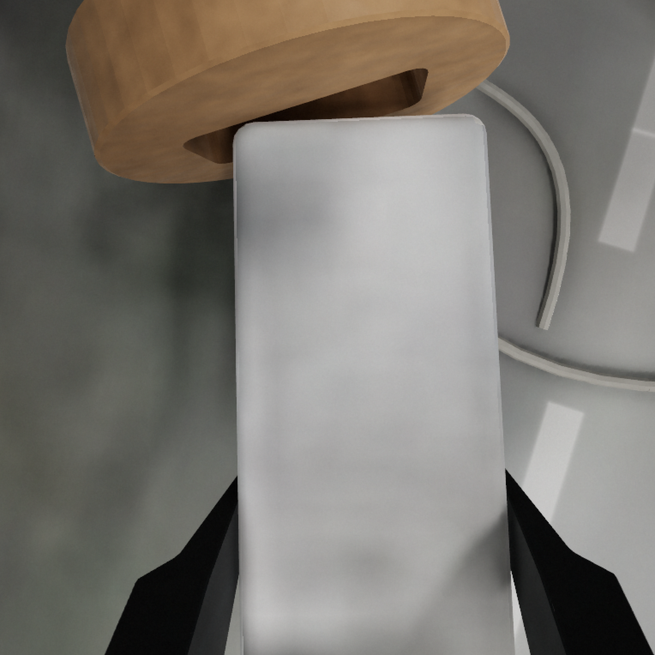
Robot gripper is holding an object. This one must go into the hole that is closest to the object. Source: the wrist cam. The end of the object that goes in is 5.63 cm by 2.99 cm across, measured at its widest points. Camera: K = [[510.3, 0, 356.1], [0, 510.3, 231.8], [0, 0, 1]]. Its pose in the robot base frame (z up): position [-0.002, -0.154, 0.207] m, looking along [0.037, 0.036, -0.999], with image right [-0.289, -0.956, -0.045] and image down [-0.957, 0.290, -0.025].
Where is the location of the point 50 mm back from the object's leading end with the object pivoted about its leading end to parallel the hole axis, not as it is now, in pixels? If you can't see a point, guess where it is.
[420, 330]
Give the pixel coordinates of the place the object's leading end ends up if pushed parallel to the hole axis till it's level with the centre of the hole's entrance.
[352, 105]
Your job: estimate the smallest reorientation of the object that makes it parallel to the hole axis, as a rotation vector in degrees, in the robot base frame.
[0, -3, 15]
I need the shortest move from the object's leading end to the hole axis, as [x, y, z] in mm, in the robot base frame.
[0.0, 10.7, -3.3]
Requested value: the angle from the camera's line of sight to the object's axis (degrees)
74°
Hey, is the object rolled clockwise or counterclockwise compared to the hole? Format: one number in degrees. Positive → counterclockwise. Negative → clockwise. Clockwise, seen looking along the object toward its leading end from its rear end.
-1
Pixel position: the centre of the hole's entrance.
[311, 121]
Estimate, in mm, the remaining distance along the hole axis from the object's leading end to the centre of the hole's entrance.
6.6 mm
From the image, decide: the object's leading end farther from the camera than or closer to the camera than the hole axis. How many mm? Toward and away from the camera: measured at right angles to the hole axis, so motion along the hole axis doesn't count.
closer, 3.4 mm
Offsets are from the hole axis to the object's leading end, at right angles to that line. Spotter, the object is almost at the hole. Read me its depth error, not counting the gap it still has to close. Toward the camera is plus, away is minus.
+3.4 mm
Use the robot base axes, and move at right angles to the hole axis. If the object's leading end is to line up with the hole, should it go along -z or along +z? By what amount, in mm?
-z, 3.3 mm
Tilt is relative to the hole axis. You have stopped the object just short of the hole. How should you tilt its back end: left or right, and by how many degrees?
Right, 15°
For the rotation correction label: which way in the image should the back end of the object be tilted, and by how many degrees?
Right, 15°
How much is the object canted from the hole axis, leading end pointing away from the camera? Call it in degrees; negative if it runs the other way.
3
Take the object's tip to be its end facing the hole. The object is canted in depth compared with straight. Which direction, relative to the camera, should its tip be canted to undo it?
Toward the camera
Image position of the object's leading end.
[359, 131]
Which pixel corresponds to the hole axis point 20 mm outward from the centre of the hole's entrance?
[334, 198]
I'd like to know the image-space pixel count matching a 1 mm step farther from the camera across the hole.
1.1
